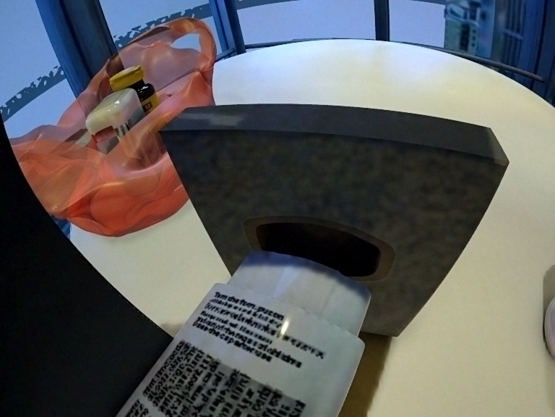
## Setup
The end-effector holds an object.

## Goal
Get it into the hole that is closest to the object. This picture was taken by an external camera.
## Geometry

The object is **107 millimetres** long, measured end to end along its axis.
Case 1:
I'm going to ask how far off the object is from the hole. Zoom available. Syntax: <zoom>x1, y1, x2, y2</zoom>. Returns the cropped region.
<zoom>160, 107, 470, 417</zoom>
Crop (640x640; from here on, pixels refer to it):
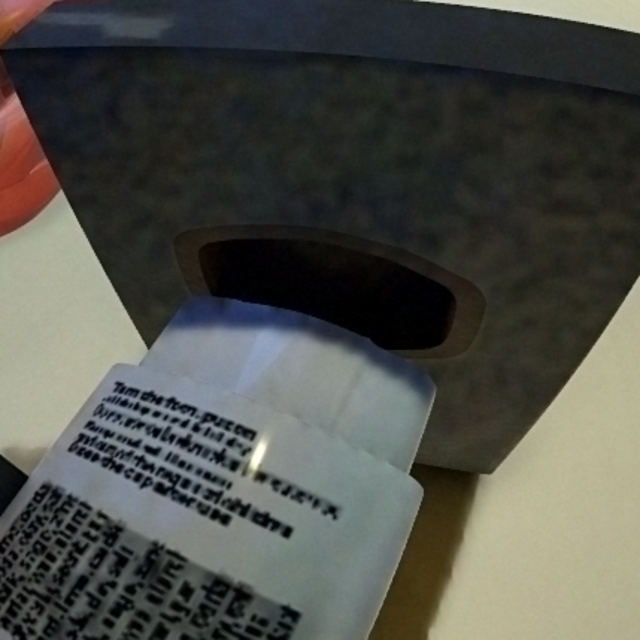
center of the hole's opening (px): (323, 299)
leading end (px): (302, 365)
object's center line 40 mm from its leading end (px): (165, 611)
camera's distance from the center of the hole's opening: 8.7 cm
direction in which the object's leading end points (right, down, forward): [0.45, -0.61, 0.66]
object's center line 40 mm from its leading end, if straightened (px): (206, 628)

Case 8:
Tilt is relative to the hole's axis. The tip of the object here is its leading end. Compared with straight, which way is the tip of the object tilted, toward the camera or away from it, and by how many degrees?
Away from the camera, 4.8°

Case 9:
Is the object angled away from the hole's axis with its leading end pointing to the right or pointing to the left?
right

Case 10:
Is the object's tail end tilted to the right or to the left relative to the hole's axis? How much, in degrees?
left, 7.5 degrees
